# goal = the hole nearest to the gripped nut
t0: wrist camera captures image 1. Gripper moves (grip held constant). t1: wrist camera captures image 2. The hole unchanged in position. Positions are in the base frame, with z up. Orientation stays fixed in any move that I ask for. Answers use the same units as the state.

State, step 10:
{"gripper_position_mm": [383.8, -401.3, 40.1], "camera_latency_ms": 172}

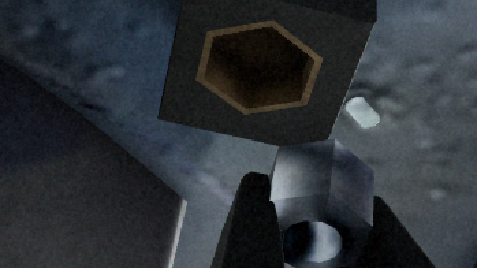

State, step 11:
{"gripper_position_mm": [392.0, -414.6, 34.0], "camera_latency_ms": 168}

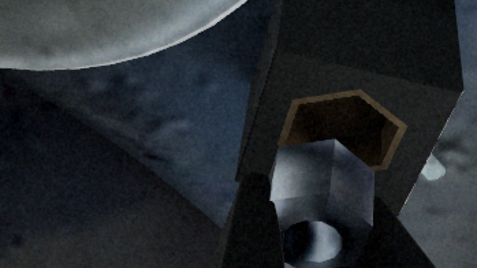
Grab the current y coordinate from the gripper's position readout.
-414.6

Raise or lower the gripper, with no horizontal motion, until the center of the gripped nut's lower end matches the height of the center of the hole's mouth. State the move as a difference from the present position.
[0.0, 0.0, -9.0]

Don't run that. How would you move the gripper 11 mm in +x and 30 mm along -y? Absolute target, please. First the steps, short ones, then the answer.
Now at [392.0, -414.6, 34.0]
Move by [11.0, -30.0, 0.0]
x: 392.0 + 11.0 = 403.0
y: -414.6 - 30.0 = -444.6
z: 34.0 + 0.0 = 34.0
So: [403.0, -444.6, 34.0]
